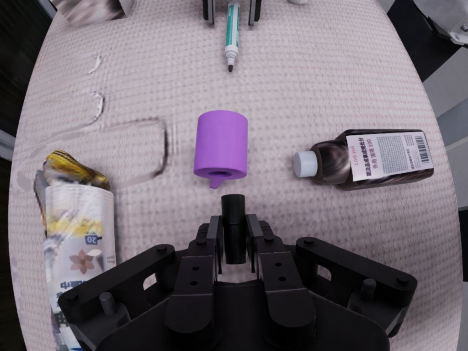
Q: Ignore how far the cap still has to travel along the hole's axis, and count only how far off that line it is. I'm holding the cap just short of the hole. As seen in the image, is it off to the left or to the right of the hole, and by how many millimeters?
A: To the right, 9.2 mm
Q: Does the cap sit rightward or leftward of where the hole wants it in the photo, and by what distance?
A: Rightward, 9.2 mm
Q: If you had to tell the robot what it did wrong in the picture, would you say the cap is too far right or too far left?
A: I'd say it's too far right.
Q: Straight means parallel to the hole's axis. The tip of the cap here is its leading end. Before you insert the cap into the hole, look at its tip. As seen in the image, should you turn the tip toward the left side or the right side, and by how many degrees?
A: The right side, 5 degrees
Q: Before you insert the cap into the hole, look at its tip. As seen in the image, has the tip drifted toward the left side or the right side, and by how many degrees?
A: The left side, 5 degrees
